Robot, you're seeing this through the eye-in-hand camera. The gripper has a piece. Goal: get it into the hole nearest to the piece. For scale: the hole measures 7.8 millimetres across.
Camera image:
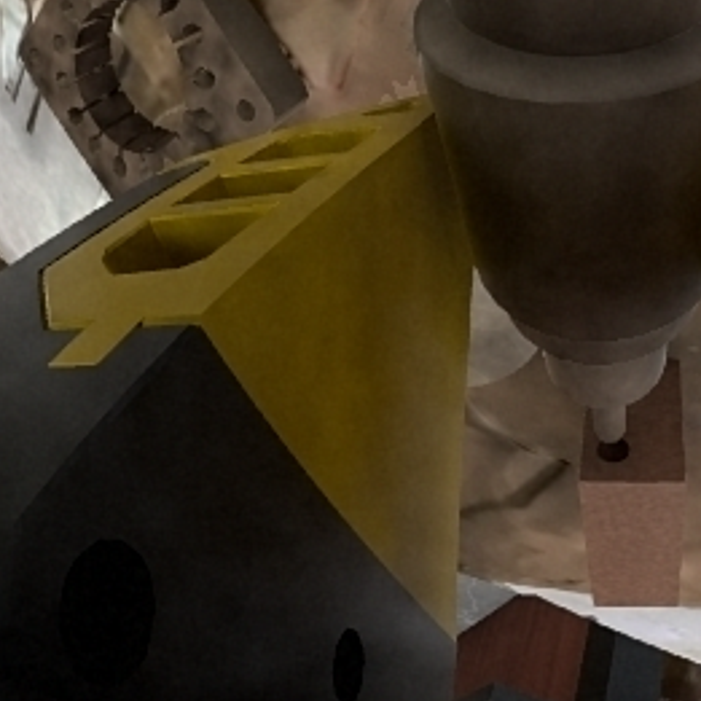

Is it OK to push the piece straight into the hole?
No. Tilt the piece's back end 20° to the far side, pivoting on its leading end. Move the piece 2 mm to the near side. Then guide it straight in.

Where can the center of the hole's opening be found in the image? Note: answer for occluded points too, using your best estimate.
[613, 449]

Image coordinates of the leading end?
[609, 429]

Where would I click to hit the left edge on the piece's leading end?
[594, 429]

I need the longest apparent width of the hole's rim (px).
34 px

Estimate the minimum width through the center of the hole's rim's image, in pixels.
25 px

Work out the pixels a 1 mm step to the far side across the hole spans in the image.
3.3

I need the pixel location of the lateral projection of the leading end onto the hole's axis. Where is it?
[612, 433]

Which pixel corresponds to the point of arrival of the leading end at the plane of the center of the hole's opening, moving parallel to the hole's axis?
[610, 445]
